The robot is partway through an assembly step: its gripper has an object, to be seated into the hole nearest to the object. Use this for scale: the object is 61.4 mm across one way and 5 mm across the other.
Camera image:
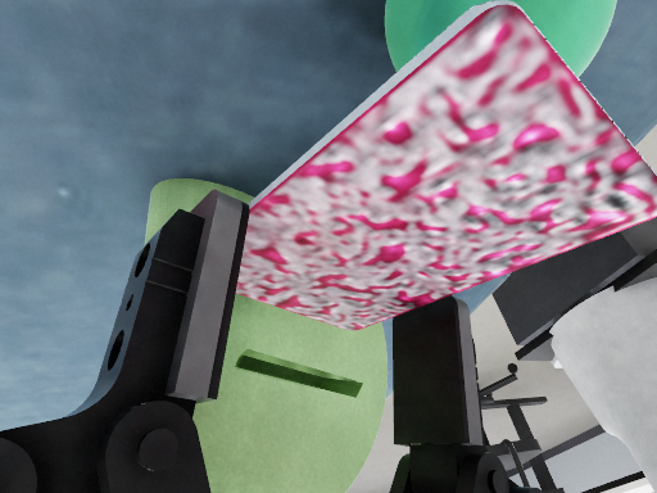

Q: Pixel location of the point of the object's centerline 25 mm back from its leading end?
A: (334, 270)

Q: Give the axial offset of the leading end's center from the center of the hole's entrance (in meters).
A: 0.0205 m

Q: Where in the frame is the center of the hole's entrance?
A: (307, 375)

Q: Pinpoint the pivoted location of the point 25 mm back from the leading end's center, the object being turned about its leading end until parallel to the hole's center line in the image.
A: (343, 298)

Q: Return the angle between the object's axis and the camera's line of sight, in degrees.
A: 39 degrees

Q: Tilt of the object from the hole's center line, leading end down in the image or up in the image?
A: Down

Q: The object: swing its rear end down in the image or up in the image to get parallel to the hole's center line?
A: Down

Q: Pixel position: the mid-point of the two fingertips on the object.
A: (337, 271)

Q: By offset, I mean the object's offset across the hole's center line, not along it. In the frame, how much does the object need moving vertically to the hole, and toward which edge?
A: 22.5 mm, toward the bottom edge

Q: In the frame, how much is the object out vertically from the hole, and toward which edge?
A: 22.5 mm, toward the top edge

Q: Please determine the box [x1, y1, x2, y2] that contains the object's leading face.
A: [178, 262, 353, 329]

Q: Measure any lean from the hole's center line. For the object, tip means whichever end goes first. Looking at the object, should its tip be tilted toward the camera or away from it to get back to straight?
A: toward

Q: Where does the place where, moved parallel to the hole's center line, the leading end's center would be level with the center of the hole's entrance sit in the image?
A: (236, 303)

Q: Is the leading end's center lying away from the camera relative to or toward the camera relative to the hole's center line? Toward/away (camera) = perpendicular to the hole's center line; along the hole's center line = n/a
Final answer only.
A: Toward

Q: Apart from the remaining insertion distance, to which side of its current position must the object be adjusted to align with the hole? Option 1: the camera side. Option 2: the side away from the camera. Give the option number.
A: 2
